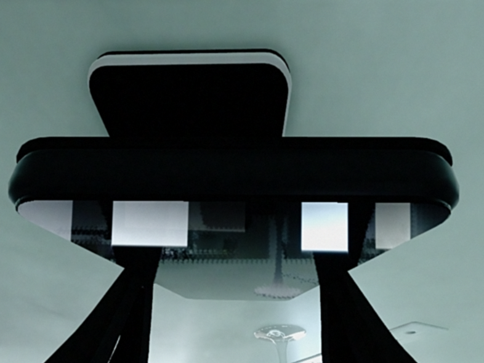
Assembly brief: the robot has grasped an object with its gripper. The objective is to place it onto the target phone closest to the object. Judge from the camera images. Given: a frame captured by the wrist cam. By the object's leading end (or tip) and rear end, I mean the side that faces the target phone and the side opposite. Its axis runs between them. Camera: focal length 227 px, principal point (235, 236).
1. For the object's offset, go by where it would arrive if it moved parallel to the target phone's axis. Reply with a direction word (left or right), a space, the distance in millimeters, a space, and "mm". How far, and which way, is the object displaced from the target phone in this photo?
right 15 mm
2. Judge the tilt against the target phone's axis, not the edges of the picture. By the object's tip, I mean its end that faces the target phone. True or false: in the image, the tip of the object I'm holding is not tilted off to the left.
False
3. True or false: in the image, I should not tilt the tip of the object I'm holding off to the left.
True
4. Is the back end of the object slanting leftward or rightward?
It slants rightward.
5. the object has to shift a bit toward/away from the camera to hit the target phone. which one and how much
away, 6 mm
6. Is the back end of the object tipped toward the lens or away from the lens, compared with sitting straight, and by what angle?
Away from the lens, 19°
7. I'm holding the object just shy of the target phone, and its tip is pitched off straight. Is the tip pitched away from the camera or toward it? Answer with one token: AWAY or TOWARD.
TOWARD
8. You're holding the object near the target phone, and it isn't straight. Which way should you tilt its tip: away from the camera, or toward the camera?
away
